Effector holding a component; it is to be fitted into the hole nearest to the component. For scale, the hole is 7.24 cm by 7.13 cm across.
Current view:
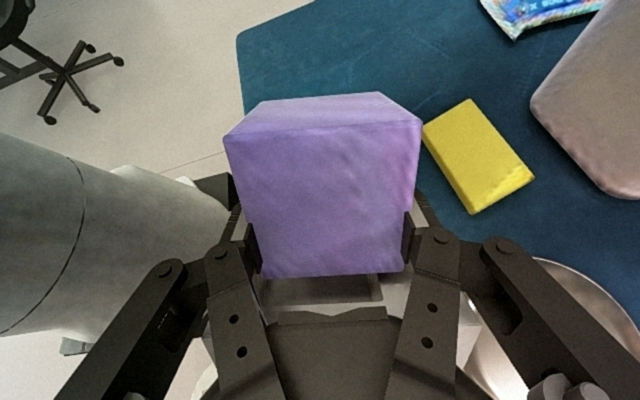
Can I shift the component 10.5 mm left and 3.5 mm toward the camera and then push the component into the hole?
Yes. It's already straight, so go ahead.
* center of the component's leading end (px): [329, 231]
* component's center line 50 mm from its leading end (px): [323, 154]
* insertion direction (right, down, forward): [0.05, 0.87, 0.50]
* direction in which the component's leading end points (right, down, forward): [0.08, 0.85, 0.52]
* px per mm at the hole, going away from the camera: 1.1
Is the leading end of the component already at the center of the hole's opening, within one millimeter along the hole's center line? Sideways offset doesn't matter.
no
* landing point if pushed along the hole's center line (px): [330, 249]
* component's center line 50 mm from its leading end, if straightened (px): [325, 153]
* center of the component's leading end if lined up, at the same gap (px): [312, 236]
